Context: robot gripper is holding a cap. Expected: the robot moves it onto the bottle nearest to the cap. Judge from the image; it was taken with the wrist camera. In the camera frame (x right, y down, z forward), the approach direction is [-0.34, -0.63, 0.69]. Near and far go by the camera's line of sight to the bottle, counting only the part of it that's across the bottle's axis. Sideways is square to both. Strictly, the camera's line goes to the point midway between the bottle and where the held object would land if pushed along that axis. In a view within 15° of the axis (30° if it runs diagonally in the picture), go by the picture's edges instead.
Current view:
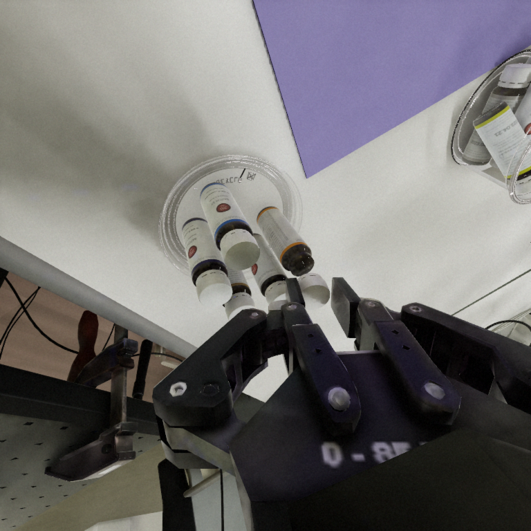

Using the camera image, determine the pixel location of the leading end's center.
(309, 284)
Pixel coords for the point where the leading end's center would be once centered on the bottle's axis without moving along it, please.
(312, 280)
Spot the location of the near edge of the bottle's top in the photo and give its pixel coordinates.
(298, 259)
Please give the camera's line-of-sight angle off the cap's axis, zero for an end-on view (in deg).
41.3
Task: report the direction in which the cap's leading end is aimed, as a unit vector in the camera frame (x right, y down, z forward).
[-0.11, -0.56, 0.82]
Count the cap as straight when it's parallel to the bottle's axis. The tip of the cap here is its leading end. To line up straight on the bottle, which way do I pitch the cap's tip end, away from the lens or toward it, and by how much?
Toward the lens, 14.2°
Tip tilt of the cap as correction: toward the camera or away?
As correction, the tip should be tilted 14.2° toward the camera.
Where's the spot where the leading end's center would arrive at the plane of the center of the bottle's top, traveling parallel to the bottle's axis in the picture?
(299, 271)
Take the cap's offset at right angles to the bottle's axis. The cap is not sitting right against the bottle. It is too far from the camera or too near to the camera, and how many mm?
Too far from the camera, by 2.2 mm.
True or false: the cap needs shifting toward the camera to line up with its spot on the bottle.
True
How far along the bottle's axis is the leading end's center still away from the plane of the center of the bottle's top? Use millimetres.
14.3 mm
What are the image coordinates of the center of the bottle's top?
(302, 266)
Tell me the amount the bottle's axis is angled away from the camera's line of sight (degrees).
50.7
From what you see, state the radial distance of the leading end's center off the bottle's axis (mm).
4.2
